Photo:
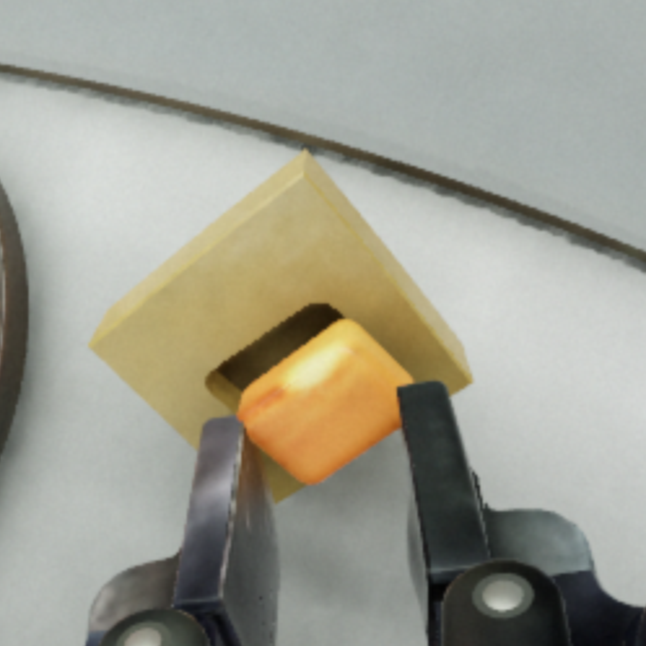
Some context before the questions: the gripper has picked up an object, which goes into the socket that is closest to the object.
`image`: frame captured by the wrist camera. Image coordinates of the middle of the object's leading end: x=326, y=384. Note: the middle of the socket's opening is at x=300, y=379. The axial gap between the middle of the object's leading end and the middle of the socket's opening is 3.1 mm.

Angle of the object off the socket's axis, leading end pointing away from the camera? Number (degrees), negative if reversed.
9
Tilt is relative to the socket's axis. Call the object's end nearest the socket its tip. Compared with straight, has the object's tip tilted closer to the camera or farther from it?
Farther from the camera.
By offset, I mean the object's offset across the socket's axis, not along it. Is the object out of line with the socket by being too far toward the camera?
Yes
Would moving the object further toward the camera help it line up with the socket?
No
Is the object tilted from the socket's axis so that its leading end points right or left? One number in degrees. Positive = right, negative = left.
-3
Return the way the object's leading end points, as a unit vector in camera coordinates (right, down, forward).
[0.01, -0.43, 0.90]
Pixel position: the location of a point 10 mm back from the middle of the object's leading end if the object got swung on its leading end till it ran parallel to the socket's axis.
x=325, y=420
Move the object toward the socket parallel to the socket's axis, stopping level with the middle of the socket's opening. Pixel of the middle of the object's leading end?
x=326, y=374
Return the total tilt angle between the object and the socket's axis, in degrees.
9
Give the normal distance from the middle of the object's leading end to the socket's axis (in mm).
4.1
